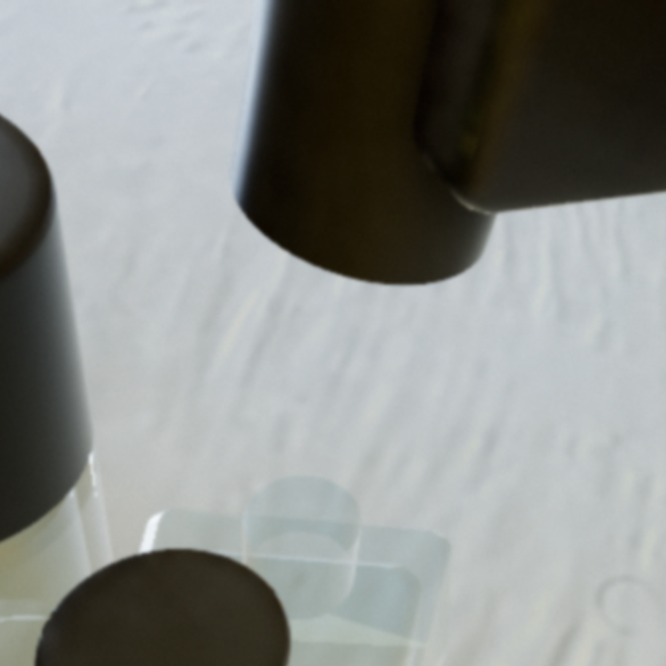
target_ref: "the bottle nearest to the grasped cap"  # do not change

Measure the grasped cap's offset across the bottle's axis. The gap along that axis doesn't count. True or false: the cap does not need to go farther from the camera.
False
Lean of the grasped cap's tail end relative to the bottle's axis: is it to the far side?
yes
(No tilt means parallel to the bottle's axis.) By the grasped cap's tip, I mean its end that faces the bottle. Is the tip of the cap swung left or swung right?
It's swung left.
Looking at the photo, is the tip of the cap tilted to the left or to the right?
To the left.
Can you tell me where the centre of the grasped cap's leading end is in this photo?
(365, 201)
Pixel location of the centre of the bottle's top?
(303, 520)
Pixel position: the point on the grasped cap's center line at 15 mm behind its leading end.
(410, 24)
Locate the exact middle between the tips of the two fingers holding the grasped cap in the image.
(483, 81)
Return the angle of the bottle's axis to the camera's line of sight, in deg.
35 degrees
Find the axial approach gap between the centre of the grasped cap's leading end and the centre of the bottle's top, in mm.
49.0 mm
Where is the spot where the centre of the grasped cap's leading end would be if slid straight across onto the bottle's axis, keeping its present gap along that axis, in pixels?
(329, 163)
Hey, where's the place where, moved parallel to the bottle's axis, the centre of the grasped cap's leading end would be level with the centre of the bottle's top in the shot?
(328, 550)
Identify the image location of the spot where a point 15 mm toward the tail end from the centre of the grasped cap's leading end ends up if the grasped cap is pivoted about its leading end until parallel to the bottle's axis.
(384, 24)
